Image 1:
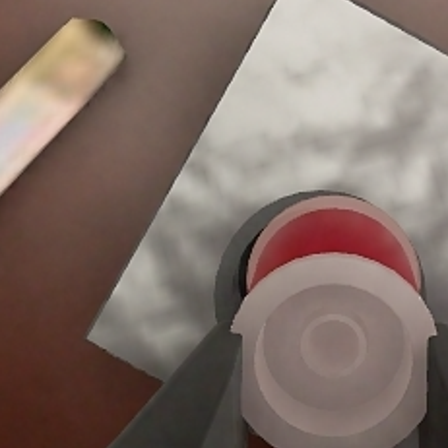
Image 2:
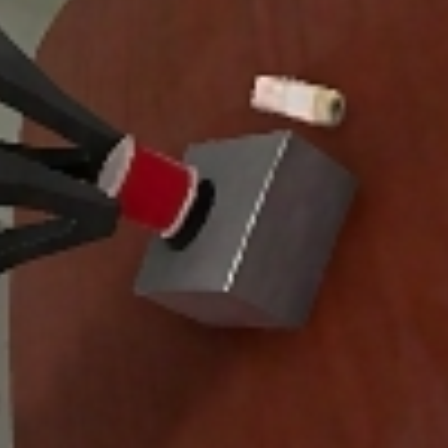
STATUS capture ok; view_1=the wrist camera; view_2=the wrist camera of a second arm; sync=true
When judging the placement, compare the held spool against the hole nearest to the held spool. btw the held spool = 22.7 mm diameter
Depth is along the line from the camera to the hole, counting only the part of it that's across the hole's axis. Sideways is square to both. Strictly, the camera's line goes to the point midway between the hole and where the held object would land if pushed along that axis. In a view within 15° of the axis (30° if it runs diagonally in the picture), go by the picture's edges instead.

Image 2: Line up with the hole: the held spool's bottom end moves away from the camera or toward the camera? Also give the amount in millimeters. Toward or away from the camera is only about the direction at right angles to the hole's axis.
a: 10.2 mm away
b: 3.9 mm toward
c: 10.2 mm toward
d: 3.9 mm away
d

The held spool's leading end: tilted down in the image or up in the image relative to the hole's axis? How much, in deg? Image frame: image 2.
Up, 5°

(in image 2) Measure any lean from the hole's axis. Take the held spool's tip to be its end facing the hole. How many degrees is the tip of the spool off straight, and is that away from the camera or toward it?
7°, toward the camera

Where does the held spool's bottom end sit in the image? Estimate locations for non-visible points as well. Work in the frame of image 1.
(333, 278)

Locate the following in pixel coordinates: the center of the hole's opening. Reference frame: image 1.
(320, 296)

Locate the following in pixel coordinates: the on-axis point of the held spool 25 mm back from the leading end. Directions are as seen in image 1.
(333, 352)

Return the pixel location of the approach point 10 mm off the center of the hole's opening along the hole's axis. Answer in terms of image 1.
(321, 311)

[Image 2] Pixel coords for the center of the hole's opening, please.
(189, 215)

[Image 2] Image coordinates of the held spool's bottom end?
(179, 203)

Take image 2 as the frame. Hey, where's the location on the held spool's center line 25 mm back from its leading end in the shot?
(117, 175)

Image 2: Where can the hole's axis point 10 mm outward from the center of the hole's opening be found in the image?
(168, 203)

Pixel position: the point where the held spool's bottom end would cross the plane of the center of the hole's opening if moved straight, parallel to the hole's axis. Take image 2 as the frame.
(197, 212)

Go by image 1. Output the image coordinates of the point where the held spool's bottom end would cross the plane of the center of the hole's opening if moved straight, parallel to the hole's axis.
(331, 268)

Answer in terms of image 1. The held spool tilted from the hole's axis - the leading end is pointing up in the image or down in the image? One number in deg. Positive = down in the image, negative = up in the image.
-8

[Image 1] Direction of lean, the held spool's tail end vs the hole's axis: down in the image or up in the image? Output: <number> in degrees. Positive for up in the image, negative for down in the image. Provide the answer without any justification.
-8
